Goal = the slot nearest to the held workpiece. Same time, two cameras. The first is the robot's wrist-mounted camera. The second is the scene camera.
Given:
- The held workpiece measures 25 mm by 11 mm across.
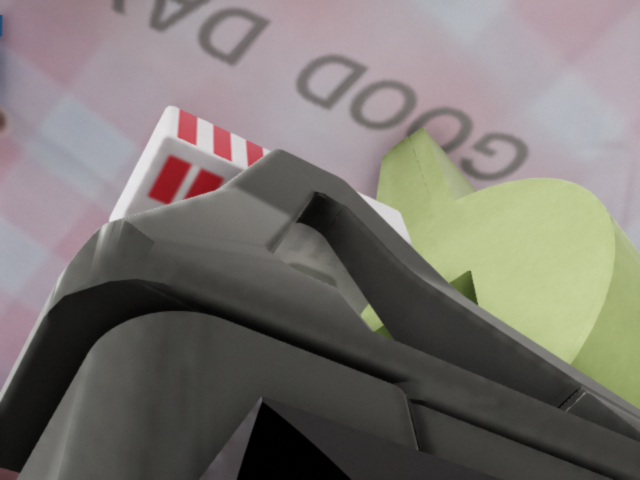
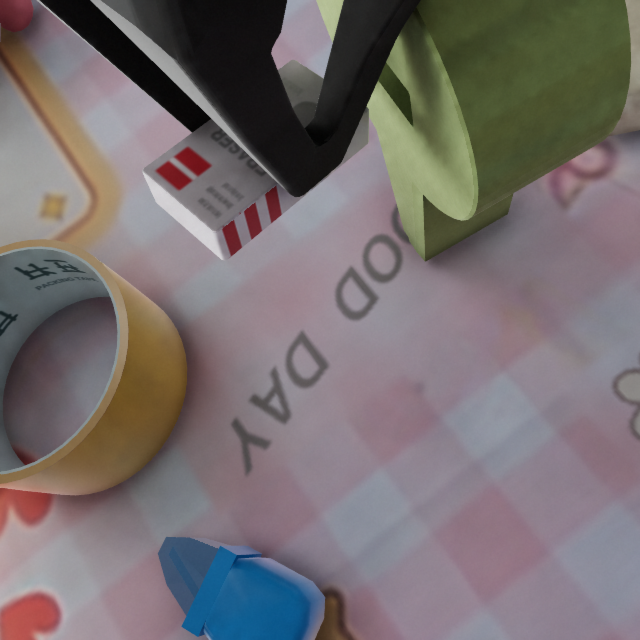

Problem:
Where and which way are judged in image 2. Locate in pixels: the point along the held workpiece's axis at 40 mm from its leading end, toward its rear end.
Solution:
(203, 199)
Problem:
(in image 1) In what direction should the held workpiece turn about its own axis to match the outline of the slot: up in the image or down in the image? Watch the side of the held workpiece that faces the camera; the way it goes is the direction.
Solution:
down
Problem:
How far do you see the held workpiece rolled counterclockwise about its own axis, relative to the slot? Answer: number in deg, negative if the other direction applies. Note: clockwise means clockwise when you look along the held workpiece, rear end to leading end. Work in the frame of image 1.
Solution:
2
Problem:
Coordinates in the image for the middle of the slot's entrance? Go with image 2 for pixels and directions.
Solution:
(382, 72)
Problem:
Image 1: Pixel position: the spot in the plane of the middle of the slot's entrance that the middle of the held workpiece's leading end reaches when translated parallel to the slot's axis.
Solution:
(415, 326)
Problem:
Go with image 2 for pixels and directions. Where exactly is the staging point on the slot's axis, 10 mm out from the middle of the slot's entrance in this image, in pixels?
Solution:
(346, 94)
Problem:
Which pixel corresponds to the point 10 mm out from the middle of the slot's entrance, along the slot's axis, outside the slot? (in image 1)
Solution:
(382, 289)
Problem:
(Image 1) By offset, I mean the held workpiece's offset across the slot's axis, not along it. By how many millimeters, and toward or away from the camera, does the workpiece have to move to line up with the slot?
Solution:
0.7 mm away from the camera.
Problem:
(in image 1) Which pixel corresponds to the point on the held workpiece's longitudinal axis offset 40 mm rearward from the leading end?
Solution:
(168, 194)
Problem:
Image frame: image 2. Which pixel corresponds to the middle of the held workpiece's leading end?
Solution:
(331, 99)
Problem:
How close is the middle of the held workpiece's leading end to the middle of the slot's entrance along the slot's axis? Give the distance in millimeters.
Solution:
13.7 mm
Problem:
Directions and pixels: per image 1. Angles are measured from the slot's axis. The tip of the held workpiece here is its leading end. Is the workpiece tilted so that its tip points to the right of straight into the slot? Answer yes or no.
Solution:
yes
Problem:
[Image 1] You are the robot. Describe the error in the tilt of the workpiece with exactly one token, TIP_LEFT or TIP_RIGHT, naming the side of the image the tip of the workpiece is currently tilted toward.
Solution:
TIP_RIGHT
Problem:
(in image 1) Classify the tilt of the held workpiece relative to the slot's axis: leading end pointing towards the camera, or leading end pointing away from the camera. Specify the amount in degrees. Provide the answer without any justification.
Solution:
away, 5°
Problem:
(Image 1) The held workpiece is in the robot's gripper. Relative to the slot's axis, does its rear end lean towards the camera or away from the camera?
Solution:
towards
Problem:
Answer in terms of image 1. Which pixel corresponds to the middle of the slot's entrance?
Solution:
(415, 324)
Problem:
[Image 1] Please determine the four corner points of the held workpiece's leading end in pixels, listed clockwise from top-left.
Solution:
(402, 211), (415, 245), (339, 345), (331, 307)
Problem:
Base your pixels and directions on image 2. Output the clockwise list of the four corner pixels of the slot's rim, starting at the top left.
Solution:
(350, 16), (409, 93), (413, 128), (359, 55)
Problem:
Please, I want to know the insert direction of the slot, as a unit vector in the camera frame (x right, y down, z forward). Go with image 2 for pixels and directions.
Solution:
[0.87, -0.50, -0.02]
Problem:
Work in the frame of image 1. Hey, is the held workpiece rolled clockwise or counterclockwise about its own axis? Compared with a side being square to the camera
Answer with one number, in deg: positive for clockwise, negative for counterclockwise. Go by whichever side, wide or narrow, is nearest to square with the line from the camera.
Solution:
30
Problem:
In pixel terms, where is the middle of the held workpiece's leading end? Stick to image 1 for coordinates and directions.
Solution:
(370, 278)
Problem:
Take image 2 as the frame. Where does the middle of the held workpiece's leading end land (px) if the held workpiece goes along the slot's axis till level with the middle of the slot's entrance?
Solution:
(382, 70)
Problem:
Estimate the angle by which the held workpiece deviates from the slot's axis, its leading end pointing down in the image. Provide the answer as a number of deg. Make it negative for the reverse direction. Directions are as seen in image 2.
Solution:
-6
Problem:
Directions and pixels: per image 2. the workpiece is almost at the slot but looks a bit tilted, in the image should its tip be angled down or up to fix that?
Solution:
its tip should be angled down.
